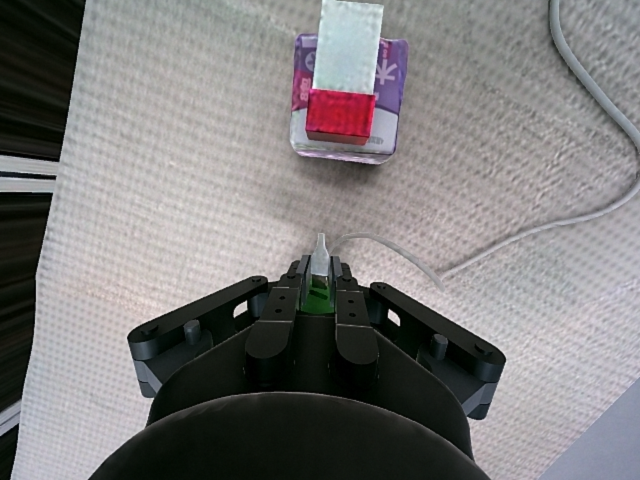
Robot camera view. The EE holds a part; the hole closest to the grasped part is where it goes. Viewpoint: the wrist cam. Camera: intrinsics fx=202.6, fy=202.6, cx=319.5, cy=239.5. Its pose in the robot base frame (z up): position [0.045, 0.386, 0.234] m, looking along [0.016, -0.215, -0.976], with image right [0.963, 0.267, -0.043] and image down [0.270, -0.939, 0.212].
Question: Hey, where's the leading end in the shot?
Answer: (319, 287)

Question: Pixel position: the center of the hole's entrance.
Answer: (318, 294)

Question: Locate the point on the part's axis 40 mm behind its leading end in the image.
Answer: (321, 238)

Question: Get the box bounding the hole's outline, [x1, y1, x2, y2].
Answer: [308, 289, 327, 299]

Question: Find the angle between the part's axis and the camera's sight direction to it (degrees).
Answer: 65°

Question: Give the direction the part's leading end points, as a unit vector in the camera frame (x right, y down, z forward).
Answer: [-0.03, 0.98, 0.20]

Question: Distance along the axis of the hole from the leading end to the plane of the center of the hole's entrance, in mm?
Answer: 5.0 mm

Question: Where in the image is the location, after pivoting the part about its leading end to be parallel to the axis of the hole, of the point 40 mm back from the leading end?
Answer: (333, 240)

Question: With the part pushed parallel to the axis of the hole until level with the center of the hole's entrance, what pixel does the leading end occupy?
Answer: (318, 293)

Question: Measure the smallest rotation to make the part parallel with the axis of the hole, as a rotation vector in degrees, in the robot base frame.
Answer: [1, 0, -14]

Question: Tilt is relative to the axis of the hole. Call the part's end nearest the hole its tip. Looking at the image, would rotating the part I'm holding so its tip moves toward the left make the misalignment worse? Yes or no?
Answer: No

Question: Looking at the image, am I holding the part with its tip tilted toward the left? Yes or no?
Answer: No

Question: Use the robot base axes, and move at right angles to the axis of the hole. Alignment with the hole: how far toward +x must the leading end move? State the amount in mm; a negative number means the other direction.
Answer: 0.1

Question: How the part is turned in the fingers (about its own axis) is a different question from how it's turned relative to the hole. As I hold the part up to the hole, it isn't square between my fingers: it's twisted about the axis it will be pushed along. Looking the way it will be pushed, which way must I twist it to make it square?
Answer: Counterclockwise

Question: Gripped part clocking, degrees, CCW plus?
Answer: -18°

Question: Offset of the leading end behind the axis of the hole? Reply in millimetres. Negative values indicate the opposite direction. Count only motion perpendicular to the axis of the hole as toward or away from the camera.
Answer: 1.9

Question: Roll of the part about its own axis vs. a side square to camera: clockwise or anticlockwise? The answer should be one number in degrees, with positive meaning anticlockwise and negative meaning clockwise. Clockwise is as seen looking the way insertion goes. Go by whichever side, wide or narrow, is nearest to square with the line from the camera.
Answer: -19

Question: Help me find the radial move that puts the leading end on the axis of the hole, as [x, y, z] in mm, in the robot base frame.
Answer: [0.1, 0.0, 2.0]
